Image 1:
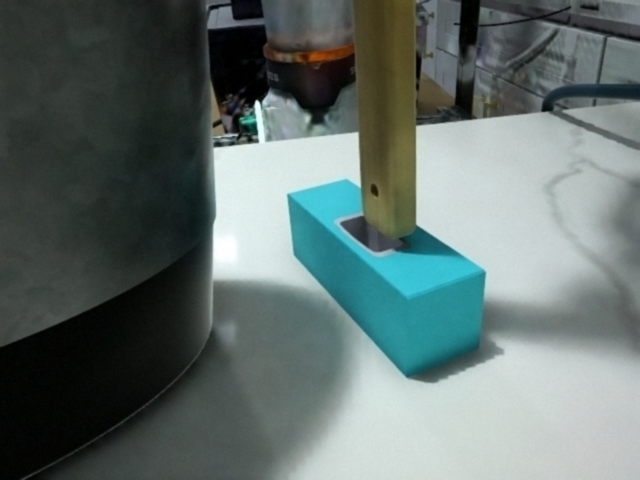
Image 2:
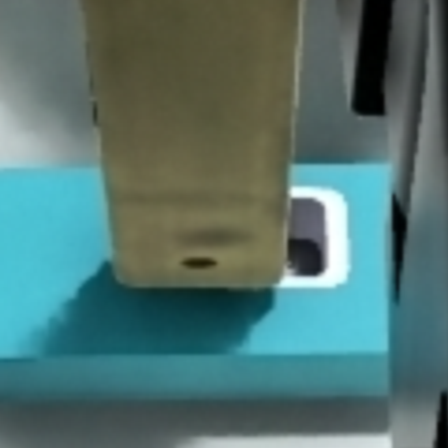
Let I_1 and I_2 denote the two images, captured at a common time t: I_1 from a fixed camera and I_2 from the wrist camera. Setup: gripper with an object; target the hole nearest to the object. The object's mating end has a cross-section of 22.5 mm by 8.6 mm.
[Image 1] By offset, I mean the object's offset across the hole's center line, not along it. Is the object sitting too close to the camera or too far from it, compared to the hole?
Too close

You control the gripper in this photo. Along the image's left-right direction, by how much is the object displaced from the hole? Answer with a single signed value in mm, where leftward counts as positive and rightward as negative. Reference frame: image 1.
-6 mm

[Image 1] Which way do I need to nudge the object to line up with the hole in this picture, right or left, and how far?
Left, 6 mm
